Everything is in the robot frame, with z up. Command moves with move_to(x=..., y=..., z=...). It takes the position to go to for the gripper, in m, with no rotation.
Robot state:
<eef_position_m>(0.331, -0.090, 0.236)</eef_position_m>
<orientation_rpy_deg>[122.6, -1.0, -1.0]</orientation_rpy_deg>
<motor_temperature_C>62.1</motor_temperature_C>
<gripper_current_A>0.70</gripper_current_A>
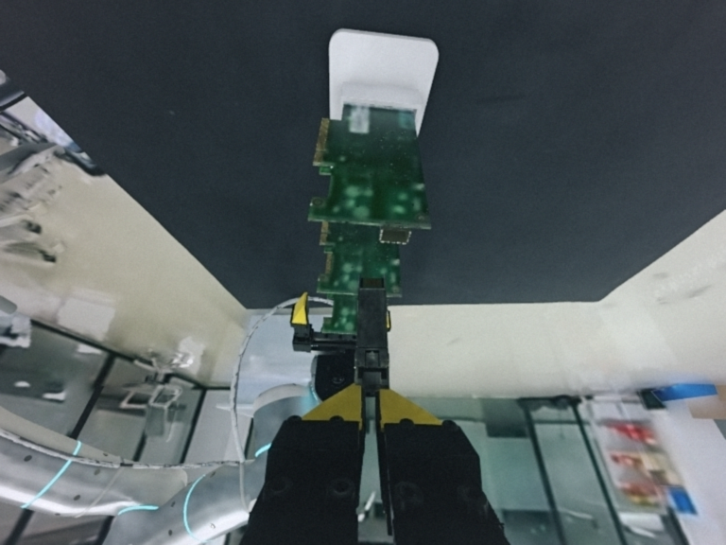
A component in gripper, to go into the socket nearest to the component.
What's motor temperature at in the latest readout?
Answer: 62.1 C
